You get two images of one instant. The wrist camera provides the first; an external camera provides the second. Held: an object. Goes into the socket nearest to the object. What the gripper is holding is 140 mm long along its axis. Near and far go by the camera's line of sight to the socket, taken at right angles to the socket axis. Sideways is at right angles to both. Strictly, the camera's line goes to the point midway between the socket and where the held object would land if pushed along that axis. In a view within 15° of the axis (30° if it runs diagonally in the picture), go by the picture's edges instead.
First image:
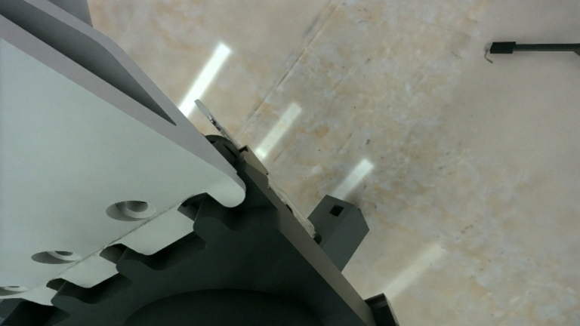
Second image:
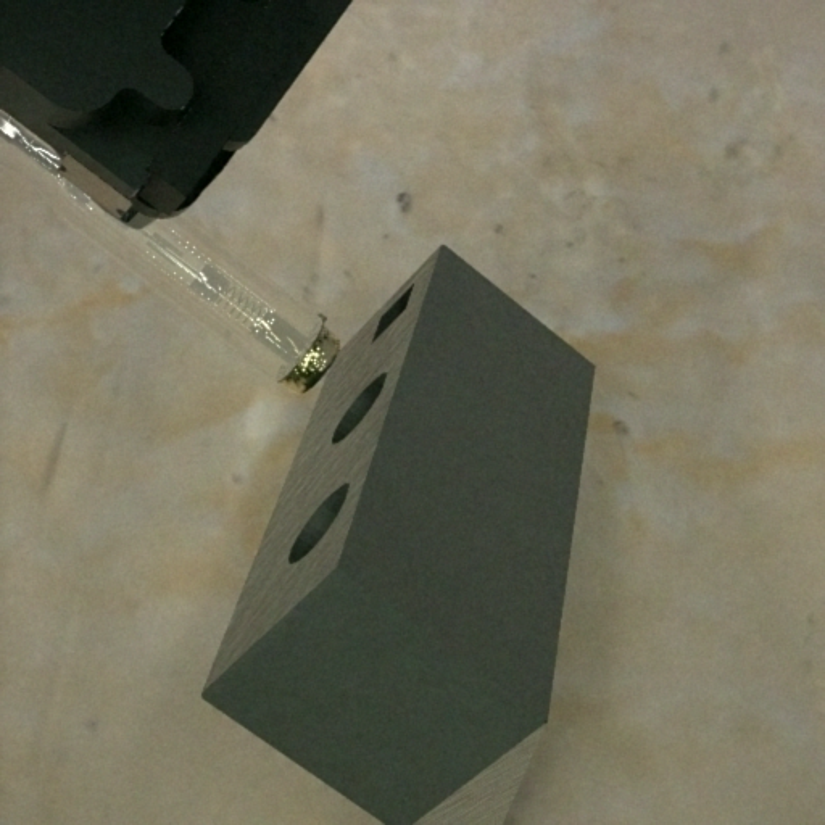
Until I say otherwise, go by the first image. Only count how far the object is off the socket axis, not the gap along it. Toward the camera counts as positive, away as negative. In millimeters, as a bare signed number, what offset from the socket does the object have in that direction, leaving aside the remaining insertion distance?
2
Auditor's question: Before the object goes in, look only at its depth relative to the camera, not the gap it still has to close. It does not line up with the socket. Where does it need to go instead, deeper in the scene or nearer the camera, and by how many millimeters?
Deeper in the scene, 2 mm
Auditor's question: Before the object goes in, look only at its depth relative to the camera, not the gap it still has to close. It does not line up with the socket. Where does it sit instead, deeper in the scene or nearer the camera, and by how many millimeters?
Nearer the camera, 2 mm
